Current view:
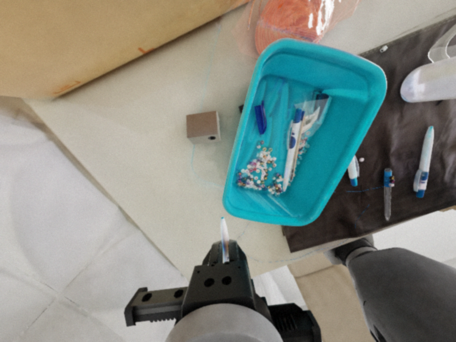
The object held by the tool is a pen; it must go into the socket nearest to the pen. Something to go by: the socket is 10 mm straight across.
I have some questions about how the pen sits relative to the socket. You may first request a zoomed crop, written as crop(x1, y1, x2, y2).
crop(140, 100, 280, 240)
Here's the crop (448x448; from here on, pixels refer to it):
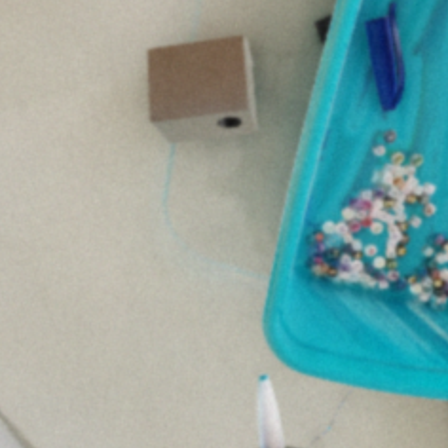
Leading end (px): (263, 374)
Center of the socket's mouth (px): (229, 122)
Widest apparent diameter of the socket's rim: 25 px
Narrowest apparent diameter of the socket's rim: 11 px
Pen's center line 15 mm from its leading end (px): (267, 413)
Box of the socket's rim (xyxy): [217, 117, 241, 128]
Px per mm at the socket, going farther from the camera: 1.1
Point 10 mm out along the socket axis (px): (231, 145)
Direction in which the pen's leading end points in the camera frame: [-0.11, -0.99, -0.03]
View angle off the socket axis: 64°
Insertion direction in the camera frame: [-0.09, -0.98, 0.20]
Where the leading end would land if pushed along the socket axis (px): (244, 128)
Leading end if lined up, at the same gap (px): (247, 378)
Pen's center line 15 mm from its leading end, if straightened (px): (266, 417)

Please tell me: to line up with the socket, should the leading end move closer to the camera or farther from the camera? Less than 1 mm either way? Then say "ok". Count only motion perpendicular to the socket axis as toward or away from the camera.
Closer

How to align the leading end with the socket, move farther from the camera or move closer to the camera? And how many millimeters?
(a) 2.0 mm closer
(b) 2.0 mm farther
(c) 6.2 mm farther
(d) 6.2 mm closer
d

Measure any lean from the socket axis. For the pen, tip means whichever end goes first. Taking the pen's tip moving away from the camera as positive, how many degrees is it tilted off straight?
-13°

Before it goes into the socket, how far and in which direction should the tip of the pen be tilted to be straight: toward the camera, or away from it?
13° away from the camera
